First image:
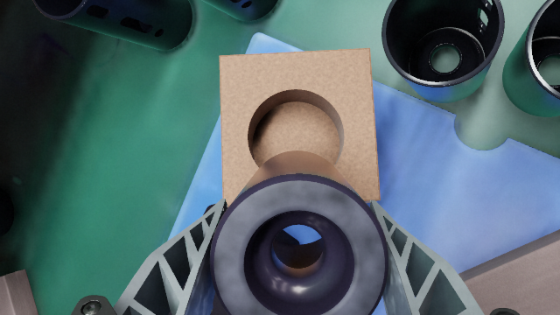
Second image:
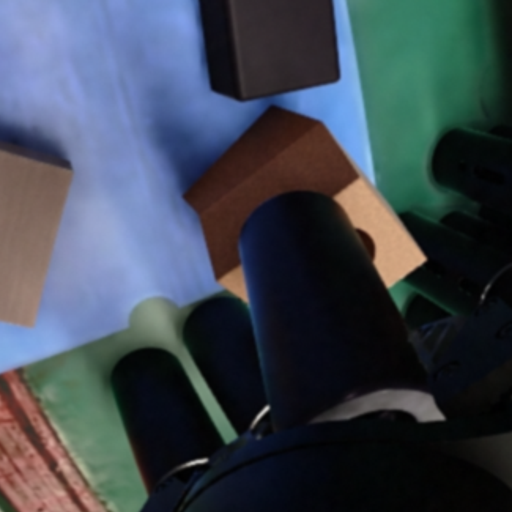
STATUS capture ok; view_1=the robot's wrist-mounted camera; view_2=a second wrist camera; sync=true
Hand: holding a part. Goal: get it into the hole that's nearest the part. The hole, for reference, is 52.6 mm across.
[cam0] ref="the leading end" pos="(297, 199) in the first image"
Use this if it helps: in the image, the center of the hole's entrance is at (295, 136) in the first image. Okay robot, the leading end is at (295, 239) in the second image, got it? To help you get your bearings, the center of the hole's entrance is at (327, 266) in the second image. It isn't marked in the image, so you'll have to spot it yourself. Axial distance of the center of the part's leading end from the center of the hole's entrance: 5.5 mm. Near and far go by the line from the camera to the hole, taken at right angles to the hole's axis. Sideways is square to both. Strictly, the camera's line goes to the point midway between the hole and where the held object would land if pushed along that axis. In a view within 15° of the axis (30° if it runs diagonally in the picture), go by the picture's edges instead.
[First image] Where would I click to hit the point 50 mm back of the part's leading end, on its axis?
(297, 220)
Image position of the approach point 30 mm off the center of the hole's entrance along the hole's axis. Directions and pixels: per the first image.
(295, 125)
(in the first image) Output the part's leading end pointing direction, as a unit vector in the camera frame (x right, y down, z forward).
[0.03, -0.08, 1.00]
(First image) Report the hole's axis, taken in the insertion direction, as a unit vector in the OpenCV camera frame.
[0.03, 0.13, 0.99]
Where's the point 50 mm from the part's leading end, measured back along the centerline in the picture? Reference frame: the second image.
(321, 311)
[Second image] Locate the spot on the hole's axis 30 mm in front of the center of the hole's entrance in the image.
(349, 309)
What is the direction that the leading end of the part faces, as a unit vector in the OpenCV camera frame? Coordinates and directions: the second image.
[-0.15, -0.35, 0.92]
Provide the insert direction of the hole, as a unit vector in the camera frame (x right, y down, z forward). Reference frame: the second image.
[-0.26, -0.49, 0.83]
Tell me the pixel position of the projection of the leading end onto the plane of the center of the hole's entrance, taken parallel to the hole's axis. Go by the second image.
(292, 231)
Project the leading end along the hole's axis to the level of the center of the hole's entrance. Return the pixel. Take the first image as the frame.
(297, 200)
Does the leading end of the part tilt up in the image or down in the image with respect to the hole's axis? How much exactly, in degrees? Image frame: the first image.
Up, 12 degrees
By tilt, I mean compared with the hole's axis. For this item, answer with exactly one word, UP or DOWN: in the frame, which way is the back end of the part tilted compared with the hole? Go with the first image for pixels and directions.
DOWN
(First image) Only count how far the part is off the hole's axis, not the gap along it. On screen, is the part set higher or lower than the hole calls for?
lower
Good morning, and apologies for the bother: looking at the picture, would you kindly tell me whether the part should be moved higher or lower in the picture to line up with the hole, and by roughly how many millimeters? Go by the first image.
Higher, by 34.8 mm
